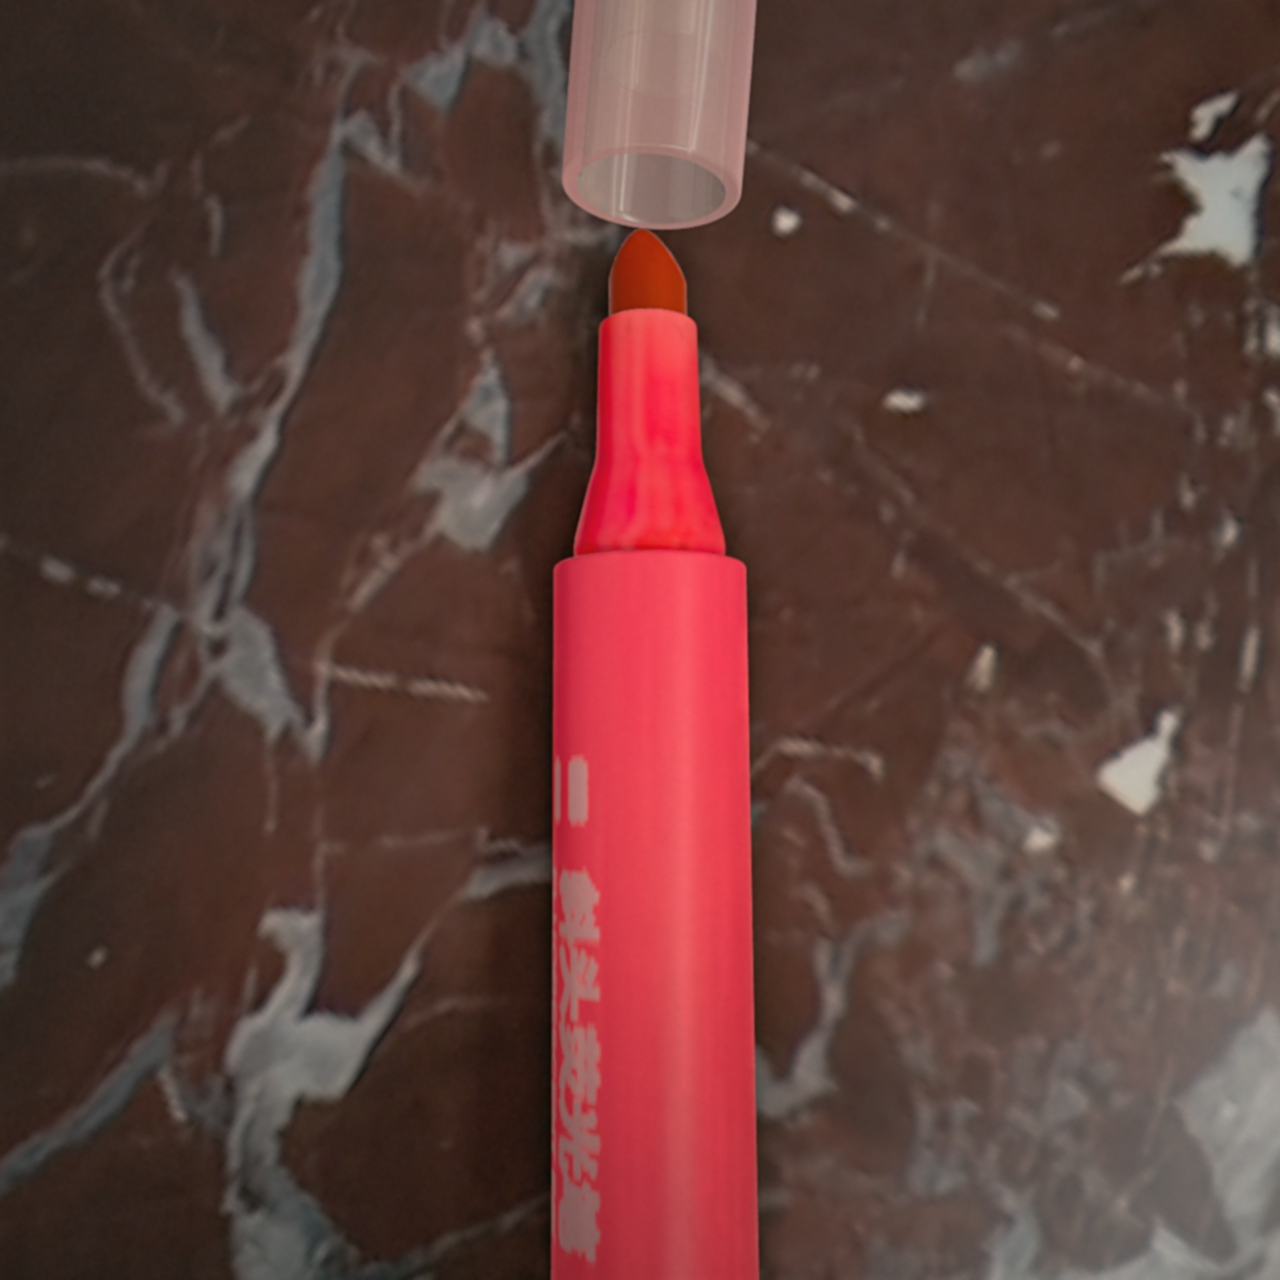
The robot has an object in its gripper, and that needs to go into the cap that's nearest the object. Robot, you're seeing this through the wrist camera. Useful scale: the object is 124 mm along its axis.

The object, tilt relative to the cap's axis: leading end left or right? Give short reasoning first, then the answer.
Leading end at (647, 240)
50 mm back along its center line: (651, 880)
If it were straight, that would be at (597, 878)
The difference has a component of 54.5 px right
At about 13.31 px/mm, that's 54.5 / 13.31 = 4.1 mm
Its back end leans asin(4.1 / 50) = 5° that way, so its leading end points left
Final answer: Left
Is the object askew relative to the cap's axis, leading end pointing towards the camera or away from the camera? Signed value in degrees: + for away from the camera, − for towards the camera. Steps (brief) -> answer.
If it were straight, the object would be seen about 66° from end-on
It's seen about 66° from end-on
Its back end leans 66 - 66 = 0°
Final answer: 0
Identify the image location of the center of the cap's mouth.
(651, 190)
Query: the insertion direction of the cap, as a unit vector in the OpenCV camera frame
[0.08, -0.99, 0.10]
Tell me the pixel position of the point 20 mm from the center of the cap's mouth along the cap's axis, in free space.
(631, 435)
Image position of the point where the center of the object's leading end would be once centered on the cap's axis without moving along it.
(647, 240)
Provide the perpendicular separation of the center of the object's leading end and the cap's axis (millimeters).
0.1 mm
